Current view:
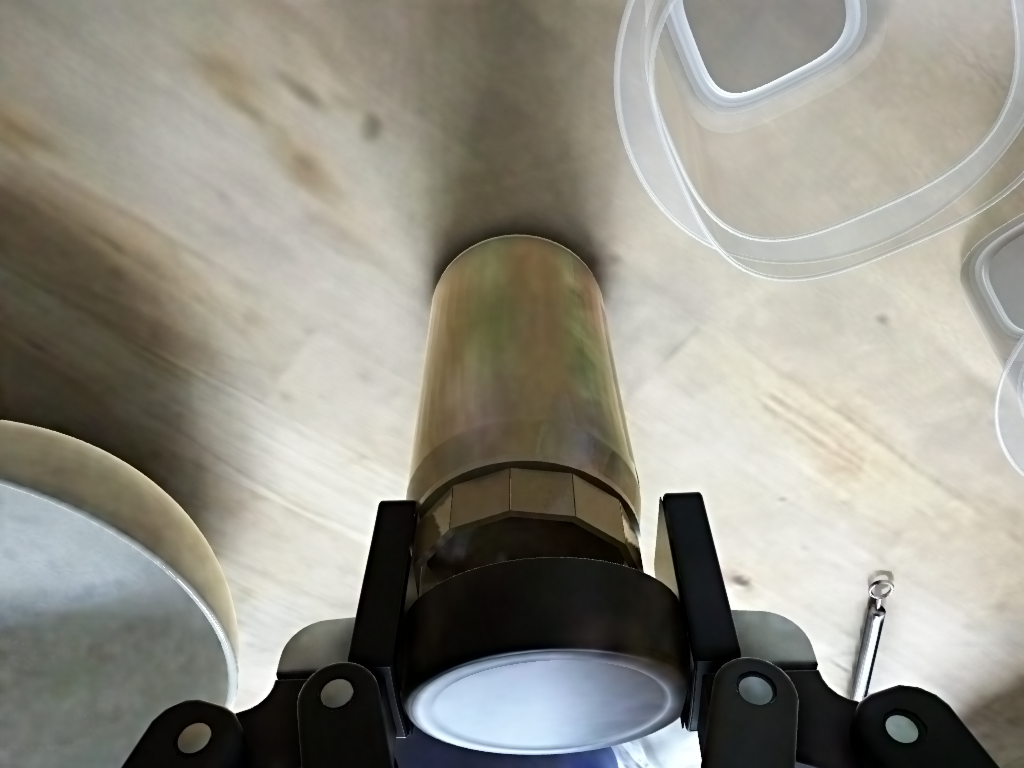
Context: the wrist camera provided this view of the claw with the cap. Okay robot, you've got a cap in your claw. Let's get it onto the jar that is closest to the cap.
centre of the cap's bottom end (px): (543, 623)
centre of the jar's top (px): (525, 596)
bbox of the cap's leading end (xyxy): [404, 550, 681, 681]
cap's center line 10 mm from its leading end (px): (546, 679)
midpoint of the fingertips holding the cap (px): (540, 524)
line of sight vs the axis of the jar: 49.7°
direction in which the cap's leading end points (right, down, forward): [-0.03, -0.73, 0.68]
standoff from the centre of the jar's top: 5.9 mm
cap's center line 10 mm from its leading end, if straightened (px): (545, 673)
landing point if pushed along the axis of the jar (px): (542, 596)

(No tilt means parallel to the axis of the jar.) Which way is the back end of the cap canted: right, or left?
It's canted right.

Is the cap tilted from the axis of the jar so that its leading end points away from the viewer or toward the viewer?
toward

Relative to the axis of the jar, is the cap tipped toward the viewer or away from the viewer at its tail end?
away
